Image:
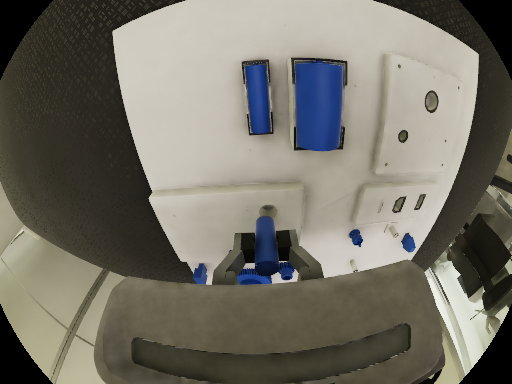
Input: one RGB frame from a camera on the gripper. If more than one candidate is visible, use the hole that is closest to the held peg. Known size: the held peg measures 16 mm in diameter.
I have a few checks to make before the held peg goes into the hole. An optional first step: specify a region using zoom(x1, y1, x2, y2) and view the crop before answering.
zoom(220, 170, 340, 290)
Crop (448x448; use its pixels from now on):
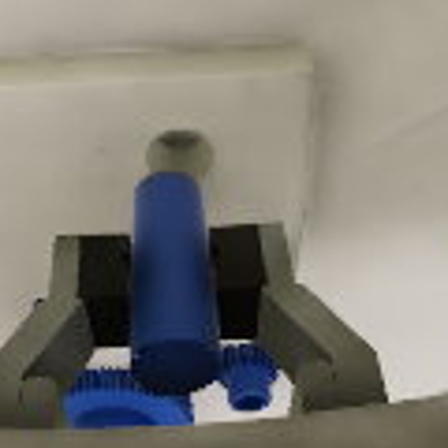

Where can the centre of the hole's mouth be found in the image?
(180, 157)

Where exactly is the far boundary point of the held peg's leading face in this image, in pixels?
(169, 225)

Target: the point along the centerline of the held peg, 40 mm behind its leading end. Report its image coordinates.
(174, 332)

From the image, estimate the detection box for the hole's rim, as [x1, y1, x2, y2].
[146, 130, 214, 182]

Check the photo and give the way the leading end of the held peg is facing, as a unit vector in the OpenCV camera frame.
[0.01, -0.47, 0.88]

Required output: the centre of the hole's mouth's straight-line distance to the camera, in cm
17.8 cm

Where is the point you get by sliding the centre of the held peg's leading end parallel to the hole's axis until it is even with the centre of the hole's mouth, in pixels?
(167, 143)

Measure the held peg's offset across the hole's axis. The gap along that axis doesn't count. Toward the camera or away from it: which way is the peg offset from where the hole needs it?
Toward

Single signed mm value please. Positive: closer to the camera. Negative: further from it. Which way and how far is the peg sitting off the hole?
4.4

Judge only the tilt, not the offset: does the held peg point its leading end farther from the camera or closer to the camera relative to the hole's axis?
Farther

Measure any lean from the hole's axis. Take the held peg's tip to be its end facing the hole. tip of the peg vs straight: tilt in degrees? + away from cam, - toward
+6°
